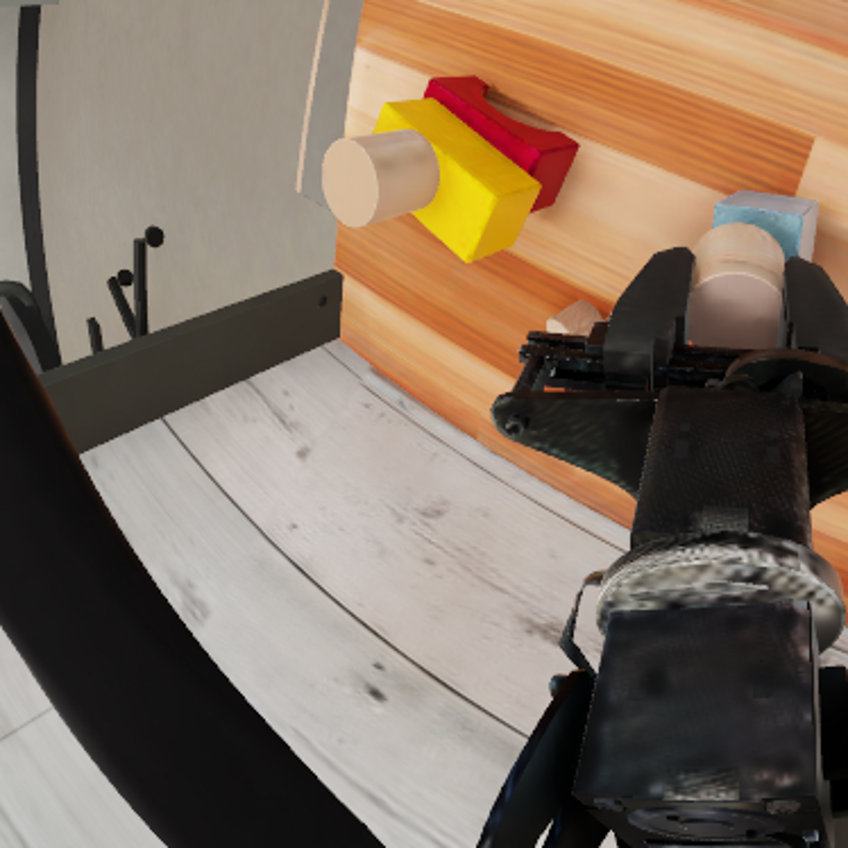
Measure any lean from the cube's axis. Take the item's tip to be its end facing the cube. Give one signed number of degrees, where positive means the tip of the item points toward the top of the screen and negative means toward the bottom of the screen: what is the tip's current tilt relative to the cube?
12
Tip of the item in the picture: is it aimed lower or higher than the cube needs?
higher
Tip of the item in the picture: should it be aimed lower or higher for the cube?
lower
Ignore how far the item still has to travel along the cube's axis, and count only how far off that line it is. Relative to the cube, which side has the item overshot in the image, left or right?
Left
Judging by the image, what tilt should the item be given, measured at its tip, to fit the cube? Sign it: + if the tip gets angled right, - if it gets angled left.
16°
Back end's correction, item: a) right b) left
b
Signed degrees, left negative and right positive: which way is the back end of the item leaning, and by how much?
+16°
